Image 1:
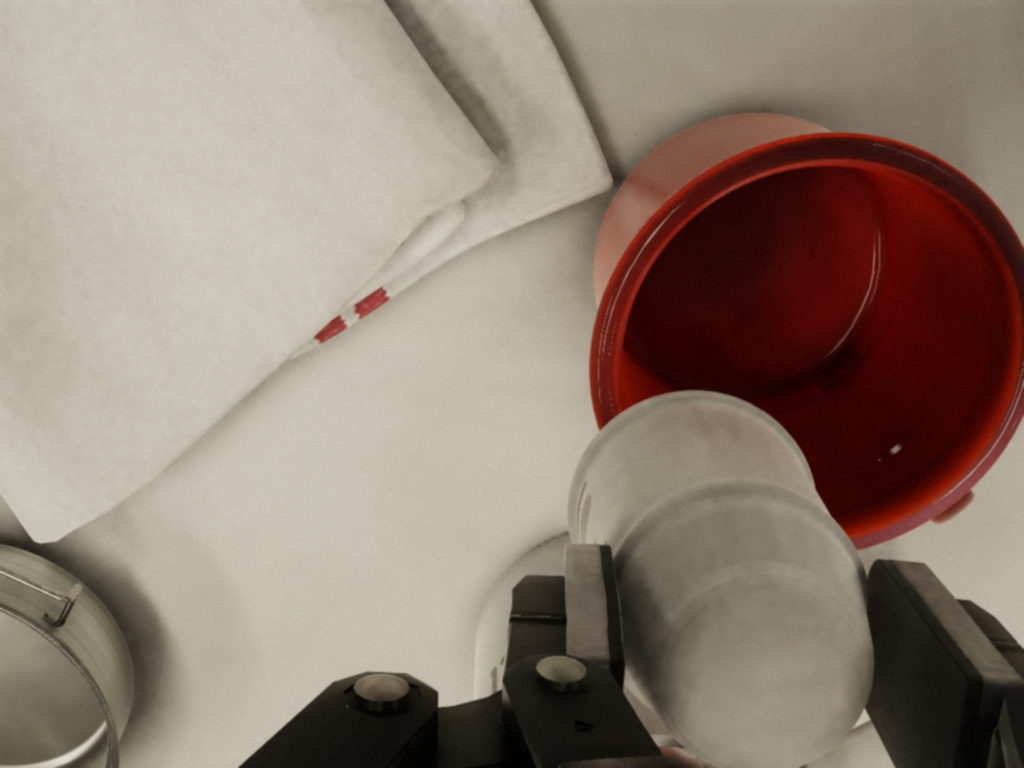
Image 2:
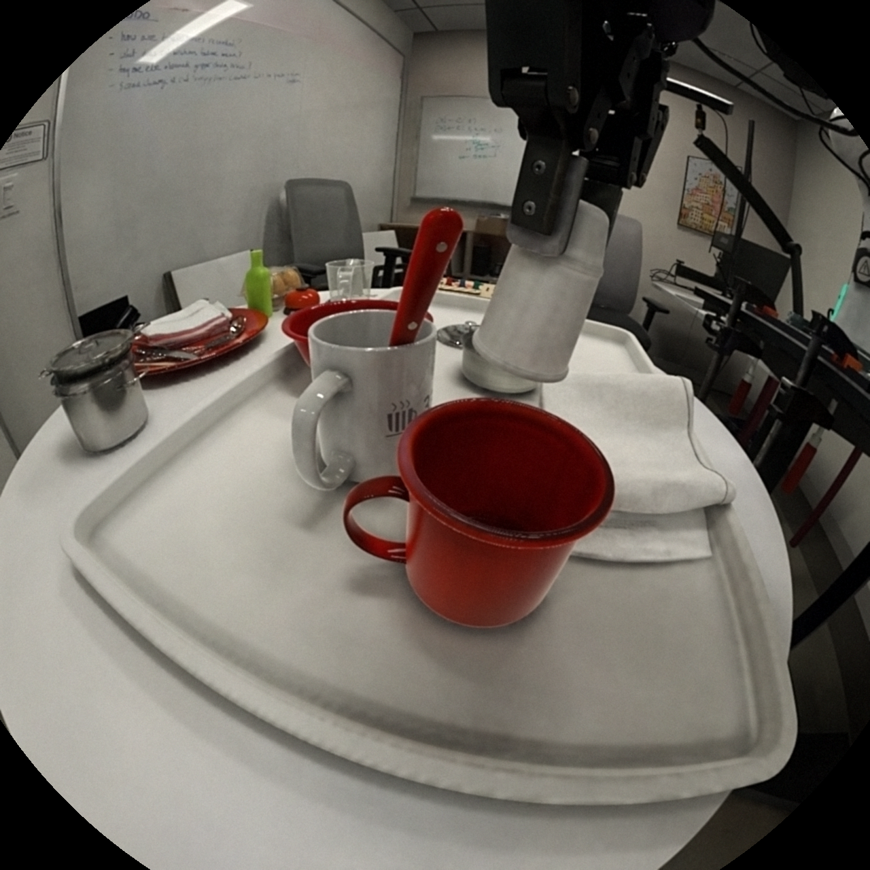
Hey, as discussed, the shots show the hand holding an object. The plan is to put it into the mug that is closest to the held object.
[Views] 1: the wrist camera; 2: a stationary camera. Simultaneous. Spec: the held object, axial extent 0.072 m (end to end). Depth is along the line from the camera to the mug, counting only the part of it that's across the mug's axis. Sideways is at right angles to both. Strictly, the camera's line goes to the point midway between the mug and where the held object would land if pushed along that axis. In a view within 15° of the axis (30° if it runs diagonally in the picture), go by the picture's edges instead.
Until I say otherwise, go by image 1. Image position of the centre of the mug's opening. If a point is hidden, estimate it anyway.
(813, 362)

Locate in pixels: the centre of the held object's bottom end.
(690, 510)

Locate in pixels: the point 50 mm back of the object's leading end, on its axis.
(736, 614)

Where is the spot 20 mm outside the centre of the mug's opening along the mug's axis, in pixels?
(840, 398)

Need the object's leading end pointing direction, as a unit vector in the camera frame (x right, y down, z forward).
[0.02, -0.19, 0.98]

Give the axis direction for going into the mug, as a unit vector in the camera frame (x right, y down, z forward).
[-0.01, -0.35, 0.94]

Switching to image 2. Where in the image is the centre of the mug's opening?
(511, 452)

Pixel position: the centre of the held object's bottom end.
(520, 354)

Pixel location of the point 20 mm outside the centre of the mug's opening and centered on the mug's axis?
(522, 410)

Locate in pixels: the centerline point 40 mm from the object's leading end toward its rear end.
(551, 272)

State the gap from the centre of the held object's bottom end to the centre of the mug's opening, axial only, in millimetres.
29.2 mm

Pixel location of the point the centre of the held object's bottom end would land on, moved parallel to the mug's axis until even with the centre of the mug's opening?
(509, 410)

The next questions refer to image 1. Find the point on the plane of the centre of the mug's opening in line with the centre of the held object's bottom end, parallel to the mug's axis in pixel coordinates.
(668, 446)

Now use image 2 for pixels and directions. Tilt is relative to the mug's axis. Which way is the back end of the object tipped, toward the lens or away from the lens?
Toward the lens

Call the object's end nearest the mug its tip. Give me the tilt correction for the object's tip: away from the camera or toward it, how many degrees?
Toward the camera, 2.3°

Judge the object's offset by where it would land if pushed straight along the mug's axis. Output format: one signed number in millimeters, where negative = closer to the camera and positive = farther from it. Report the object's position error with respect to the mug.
33.6

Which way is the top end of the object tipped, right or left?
It's tipped right.

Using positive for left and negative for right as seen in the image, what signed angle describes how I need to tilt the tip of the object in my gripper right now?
-9.7°

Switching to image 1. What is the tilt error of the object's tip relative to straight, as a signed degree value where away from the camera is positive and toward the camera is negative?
+9.4°
